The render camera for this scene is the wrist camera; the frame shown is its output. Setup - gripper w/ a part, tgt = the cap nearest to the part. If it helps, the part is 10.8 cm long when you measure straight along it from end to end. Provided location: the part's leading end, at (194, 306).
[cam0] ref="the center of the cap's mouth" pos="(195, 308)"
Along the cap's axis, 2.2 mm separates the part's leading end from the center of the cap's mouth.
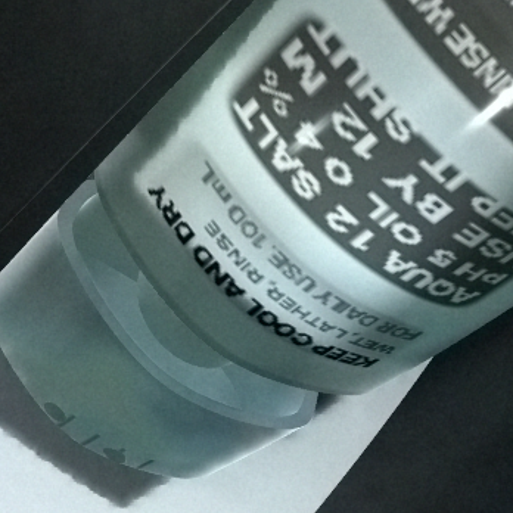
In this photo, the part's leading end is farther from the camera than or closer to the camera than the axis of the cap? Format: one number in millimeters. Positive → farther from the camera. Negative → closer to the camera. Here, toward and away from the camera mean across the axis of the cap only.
-2
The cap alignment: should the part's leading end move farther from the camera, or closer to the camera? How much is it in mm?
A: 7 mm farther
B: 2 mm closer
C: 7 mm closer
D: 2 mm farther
D
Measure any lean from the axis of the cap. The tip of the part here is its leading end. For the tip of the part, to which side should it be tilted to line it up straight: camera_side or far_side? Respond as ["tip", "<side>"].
["tip", "camera_side"]
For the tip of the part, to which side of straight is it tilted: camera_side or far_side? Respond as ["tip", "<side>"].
["tip", "far_side"]
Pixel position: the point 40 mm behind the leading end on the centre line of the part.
(413, 134)
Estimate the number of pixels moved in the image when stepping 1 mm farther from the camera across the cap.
4.6
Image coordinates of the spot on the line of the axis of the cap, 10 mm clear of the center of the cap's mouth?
(242, 273)
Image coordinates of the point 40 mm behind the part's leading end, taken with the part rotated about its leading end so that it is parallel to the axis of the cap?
(424, 124)
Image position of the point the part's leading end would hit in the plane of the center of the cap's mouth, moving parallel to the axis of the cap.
(184, 313)
